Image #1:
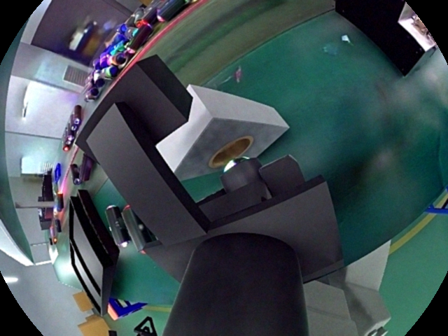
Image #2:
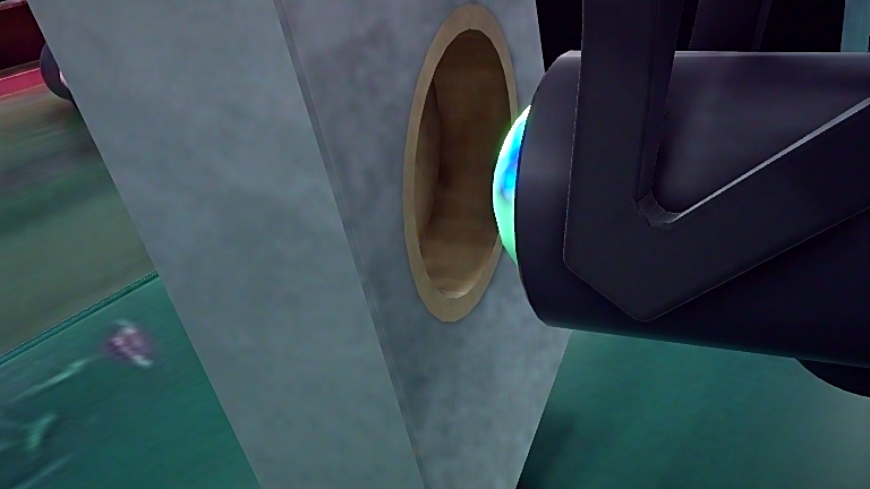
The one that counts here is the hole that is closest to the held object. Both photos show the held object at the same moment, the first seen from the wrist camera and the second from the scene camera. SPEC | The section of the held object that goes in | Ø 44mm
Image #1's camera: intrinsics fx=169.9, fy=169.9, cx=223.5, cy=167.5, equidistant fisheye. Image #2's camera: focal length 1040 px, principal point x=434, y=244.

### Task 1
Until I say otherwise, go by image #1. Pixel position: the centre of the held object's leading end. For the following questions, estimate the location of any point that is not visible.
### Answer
x=234, y=160

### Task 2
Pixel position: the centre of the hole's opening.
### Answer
x=231, y=152

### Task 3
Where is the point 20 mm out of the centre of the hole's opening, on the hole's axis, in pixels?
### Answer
x=242, y=169

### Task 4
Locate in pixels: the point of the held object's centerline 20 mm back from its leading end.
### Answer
x=243, y=177

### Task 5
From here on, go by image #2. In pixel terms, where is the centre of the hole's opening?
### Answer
x=468, y=165

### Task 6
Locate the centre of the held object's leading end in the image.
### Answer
x=503, y=185

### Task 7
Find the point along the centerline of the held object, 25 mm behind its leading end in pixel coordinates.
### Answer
x=654, y=196

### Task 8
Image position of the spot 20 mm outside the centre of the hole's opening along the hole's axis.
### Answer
x=584, y=174

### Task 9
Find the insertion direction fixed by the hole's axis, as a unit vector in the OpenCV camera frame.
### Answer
[-0.92, -0.10, 0.37]

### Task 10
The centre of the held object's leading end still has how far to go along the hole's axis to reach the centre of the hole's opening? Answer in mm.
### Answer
7.2 mm

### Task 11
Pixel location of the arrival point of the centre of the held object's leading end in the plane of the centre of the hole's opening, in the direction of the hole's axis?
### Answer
x=462, y=182

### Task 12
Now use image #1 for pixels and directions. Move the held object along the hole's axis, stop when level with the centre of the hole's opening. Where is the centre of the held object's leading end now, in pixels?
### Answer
x=230, y=154

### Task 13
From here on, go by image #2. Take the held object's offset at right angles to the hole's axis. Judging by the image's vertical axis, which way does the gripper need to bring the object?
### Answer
Up

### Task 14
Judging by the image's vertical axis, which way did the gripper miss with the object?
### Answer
Down

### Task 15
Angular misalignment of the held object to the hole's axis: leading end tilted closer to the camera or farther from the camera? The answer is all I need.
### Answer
farther

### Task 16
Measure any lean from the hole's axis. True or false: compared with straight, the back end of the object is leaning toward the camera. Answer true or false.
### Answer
true

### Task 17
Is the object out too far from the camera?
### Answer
No

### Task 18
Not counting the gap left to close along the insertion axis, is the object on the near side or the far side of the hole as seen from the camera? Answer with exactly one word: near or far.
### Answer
near

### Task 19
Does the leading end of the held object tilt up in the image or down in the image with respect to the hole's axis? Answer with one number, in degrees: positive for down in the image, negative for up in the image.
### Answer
1.0
